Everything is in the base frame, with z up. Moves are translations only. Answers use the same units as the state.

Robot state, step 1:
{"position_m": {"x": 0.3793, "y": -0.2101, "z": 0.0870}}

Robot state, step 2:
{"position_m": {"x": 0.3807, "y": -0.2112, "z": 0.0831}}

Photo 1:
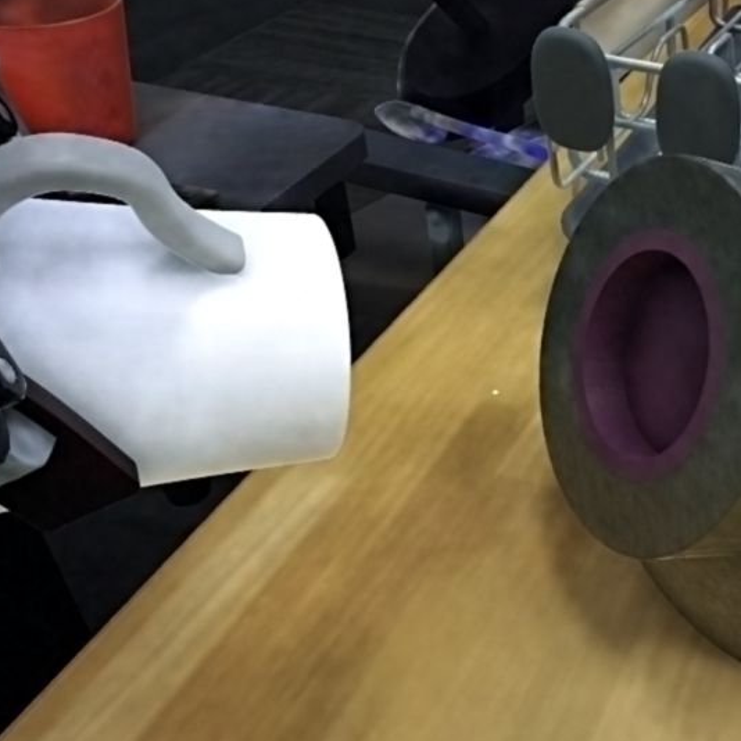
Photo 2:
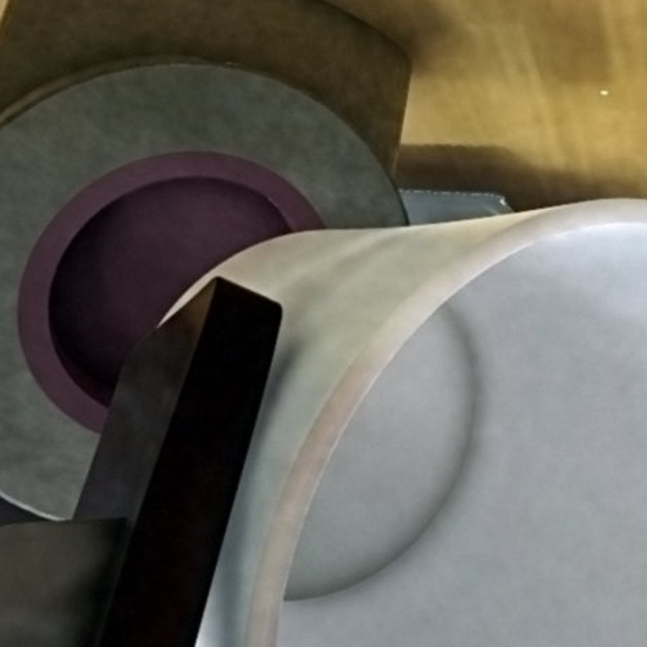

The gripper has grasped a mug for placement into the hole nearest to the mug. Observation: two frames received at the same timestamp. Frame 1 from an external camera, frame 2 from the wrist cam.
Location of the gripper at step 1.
{"x": 0.3793, "y": -0.2101, "z": 0.0870}
